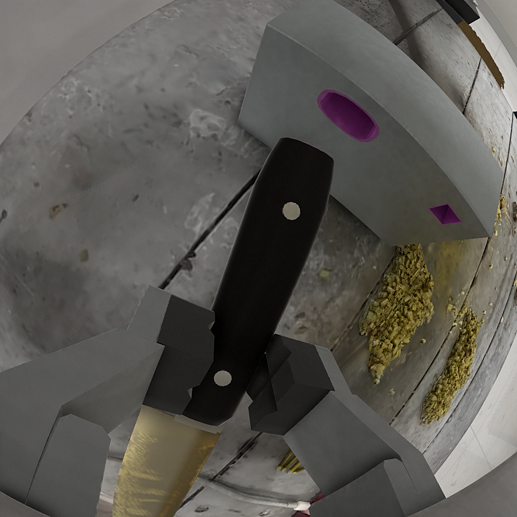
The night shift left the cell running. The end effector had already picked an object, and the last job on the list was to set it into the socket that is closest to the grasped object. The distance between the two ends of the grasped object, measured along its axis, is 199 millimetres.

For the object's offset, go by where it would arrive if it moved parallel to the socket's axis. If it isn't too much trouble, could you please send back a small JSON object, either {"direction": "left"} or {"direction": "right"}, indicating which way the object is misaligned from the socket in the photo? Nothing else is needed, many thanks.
{"direction": "left"}
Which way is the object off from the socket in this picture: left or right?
left
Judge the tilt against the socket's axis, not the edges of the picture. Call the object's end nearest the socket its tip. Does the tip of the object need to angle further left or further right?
Further right
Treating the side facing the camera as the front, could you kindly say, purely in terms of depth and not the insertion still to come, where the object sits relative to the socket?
In front of it
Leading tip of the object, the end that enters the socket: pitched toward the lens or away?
Toward the lens
